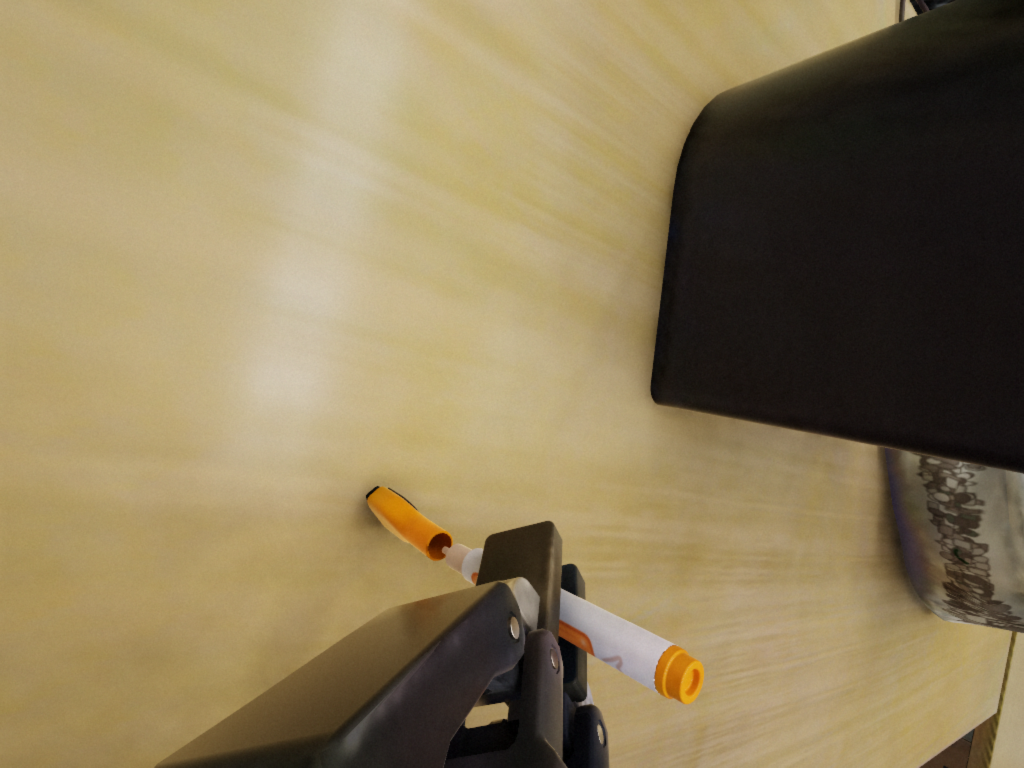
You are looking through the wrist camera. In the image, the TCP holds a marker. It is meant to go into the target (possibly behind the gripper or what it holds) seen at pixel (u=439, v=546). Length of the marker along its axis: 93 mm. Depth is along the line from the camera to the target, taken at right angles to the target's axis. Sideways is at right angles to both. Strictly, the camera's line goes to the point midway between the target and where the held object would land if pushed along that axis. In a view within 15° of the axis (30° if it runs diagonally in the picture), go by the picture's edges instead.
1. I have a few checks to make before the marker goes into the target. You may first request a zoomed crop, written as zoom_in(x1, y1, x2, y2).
zoom_in(390, 500, 490, 600)
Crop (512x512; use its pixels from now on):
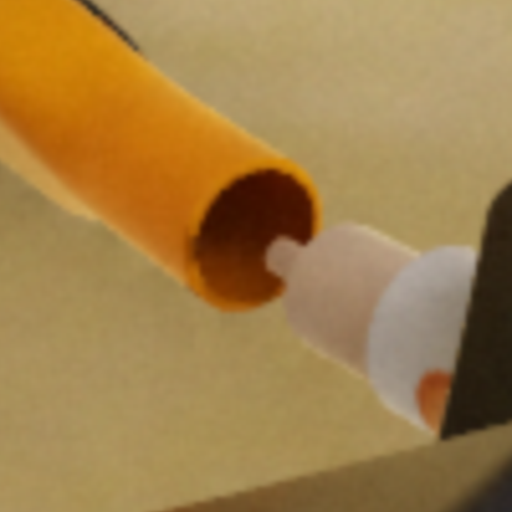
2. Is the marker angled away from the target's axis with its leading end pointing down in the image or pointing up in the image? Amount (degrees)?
down, 4 degrees
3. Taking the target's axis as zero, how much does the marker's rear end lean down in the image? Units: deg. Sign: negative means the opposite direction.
-4
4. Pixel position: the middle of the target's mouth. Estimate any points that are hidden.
[255, 235]
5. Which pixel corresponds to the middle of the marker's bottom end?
[273, 251]
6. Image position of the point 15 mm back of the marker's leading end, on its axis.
[406, 325]
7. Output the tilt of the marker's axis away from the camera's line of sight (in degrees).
38 degrees
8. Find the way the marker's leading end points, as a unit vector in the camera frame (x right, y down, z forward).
[-0.63, -0.07, 0.77]
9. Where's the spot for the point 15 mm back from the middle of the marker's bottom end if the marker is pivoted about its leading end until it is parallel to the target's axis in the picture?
[394, 338]
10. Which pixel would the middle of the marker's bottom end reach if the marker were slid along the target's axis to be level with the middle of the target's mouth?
[256, 239]
